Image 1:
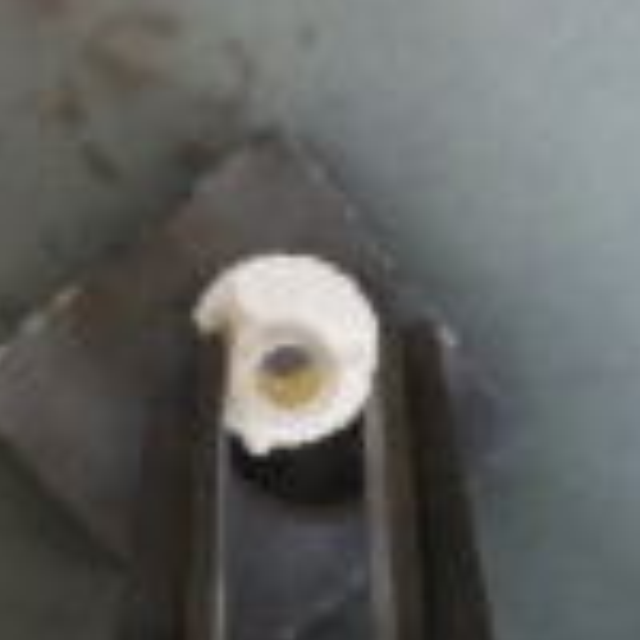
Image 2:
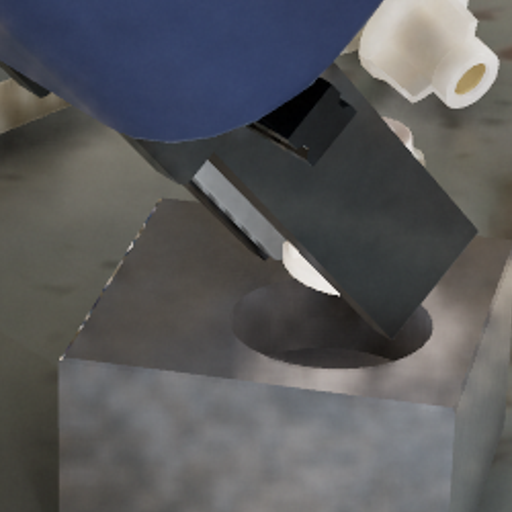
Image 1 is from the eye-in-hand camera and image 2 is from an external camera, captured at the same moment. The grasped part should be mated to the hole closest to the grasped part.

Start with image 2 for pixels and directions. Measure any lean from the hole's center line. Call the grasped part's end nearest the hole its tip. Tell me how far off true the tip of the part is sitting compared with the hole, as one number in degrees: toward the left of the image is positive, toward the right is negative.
-4°
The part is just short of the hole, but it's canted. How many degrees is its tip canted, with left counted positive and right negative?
-4°
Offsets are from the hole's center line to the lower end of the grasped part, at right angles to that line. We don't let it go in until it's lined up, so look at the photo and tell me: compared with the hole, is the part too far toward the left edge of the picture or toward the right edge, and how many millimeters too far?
Toward the right edge, 4.8 mm
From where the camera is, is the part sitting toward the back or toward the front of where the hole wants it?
back
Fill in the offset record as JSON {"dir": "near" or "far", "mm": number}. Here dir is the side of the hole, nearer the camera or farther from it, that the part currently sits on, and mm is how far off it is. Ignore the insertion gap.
{"dir": "far", "mm": 10.0}
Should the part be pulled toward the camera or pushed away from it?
pulled
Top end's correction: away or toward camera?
away
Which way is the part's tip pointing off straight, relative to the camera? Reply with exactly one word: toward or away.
away
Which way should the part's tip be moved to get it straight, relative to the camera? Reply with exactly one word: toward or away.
toward
